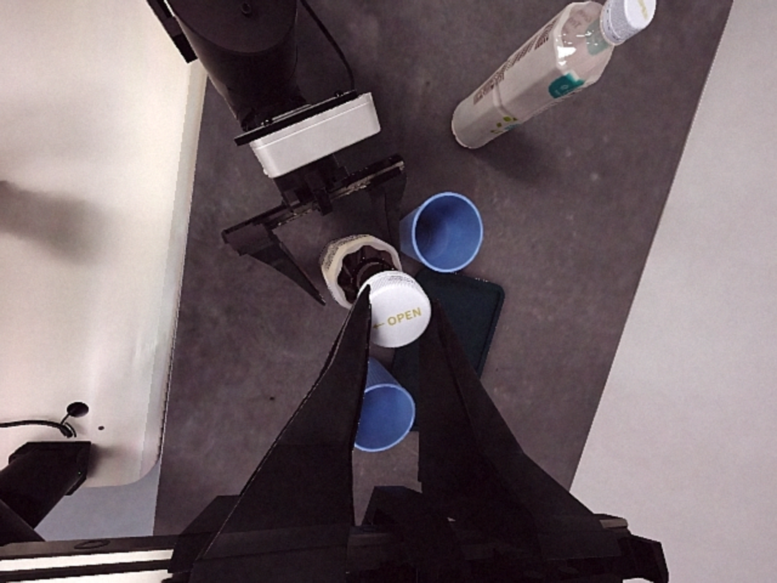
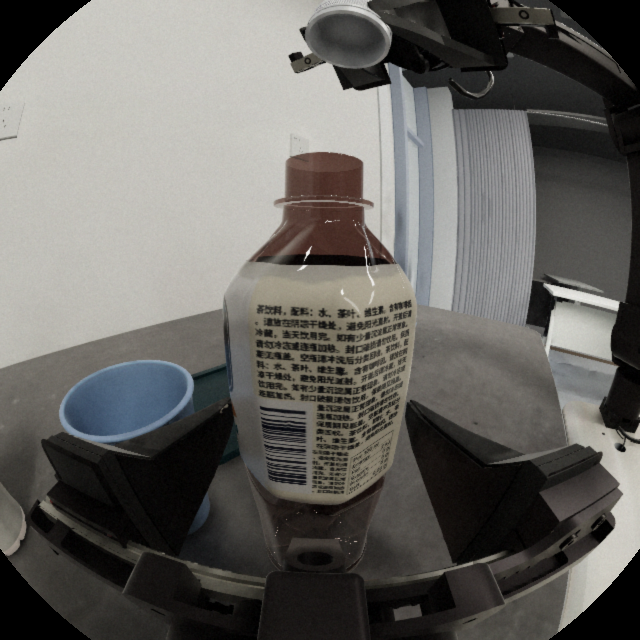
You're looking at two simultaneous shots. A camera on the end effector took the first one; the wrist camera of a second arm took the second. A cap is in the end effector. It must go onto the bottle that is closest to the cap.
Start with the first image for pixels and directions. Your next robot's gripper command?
Swing the cap's rear end 5° right and 14° toward the top of the picture, pivoting on its leading end. Shift the cap 7.4 mm right. Then slide it straight on.
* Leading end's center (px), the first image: x=389, y=301
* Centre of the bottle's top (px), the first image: x=378, y=283
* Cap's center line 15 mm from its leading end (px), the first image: x=396, y=318
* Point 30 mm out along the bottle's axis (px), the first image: x=392, y=291
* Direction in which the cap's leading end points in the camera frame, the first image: [-0.18, -0.41, 0.89]
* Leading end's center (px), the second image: x=346, y=41
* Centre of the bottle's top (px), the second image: x=324, y=163
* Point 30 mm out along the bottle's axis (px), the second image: x=325, y=85
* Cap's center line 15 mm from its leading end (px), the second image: x=352, y=22
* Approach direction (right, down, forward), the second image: [-0.02, 0.96, 0.29]
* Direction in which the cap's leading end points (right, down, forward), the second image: [-0.20, 0.97, 0.11]
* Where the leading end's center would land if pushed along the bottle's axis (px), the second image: x=347, y=161
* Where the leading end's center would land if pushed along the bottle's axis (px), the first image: x=367, y=284
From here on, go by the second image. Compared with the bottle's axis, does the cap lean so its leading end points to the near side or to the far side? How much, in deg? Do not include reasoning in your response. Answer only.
Near side, 11°
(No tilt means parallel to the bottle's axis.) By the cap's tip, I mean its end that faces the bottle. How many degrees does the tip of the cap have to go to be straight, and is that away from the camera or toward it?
11°, away from the camera
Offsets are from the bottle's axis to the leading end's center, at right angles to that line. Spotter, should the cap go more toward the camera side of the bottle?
No
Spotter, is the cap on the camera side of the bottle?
Yes
